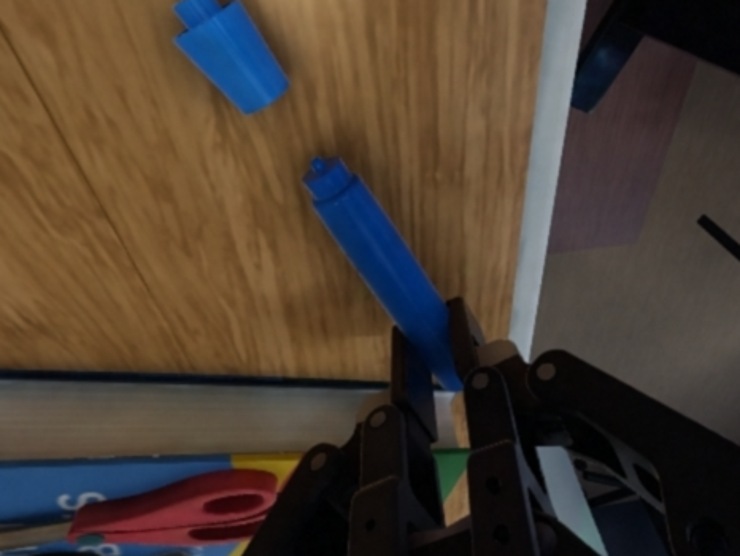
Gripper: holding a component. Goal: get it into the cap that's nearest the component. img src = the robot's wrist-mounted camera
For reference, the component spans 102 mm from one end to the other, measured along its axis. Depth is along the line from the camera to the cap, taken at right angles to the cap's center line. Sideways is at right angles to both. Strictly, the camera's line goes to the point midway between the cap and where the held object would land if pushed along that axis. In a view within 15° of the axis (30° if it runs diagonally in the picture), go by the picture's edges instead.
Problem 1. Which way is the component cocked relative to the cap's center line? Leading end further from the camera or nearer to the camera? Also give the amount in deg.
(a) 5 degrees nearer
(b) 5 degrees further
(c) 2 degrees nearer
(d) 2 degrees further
b

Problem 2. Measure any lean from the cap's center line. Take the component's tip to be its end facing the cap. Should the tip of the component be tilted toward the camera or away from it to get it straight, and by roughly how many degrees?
Toward the camera, 5°

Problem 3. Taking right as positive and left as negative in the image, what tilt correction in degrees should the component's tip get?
-3°

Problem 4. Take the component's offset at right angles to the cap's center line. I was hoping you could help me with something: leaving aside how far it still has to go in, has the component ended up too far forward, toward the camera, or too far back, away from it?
forward

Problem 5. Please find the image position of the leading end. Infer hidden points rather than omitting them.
(313, 158)

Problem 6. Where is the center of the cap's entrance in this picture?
(267, 98)

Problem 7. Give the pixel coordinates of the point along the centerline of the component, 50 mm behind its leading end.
(397, 280)

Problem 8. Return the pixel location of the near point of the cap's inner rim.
(270, 102)

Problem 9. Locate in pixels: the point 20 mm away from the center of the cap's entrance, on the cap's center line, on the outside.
(312, 156)

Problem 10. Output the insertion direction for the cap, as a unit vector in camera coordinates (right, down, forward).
[-0.44, -0.70, -0.55]

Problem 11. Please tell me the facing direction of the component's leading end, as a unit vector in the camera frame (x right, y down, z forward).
[-0.44, -0.77, -0.47]

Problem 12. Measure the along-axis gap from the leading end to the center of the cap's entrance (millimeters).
19 mm

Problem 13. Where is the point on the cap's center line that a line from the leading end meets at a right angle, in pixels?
(310, 154)

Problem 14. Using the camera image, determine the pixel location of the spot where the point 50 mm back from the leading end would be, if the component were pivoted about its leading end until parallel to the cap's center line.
(399, 268)

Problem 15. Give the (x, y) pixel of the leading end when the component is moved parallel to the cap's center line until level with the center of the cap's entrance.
(268, 100)
